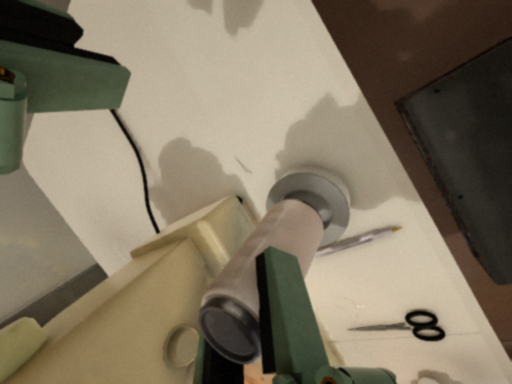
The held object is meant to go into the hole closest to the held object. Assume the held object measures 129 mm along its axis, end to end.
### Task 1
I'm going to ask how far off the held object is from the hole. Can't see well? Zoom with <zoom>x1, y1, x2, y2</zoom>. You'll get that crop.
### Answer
<zoom>140, 104, 420, 384</zoom>
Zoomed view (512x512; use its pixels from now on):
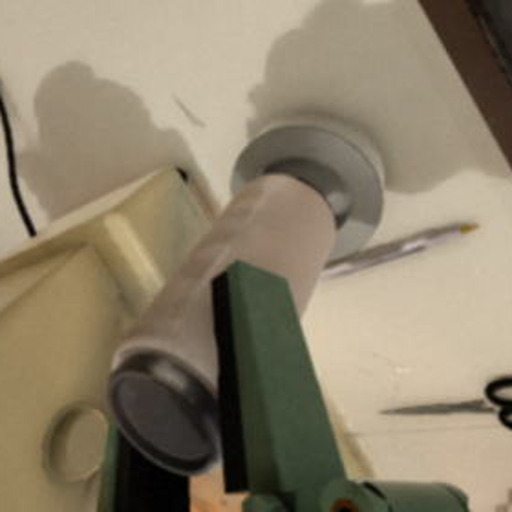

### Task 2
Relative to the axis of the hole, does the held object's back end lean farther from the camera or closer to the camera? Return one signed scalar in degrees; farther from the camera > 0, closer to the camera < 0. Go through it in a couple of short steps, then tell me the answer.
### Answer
Leading end at (284, 214)
50 mm back along its center line: (255, 263)
If it were straight, that would be at (258, 269)
The difference has a component of 3.3 px closer to the camera
At about 1.77 px/mm, that's 3.3 / 1.77 = 1.9 mm
Its back end leans asin(1.9 / 50) = 2° that way, so its leading end points farther from the camera
So: -2

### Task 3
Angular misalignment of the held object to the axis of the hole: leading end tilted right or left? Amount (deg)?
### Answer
3° right

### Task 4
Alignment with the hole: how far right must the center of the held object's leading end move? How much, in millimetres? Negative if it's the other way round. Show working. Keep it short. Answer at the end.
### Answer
Leading end at (284, 214), hole at (300, 198)
Gap along the axis ≈ 24.1 mm
Pushed straight in, it lands at (294, 195)
Its miss has a component of 7.2 px left
Scale that way ≈ 1.72 px/mm
Offset = 7.2 / 1.72 = 4.2 mm
So: 4.2

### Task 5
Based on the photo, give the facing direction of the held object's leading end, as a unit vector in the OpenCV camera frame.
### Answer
[0.42, -0.31, 0.85]

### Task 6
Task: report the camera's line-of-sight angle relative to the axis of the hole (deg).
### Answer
29
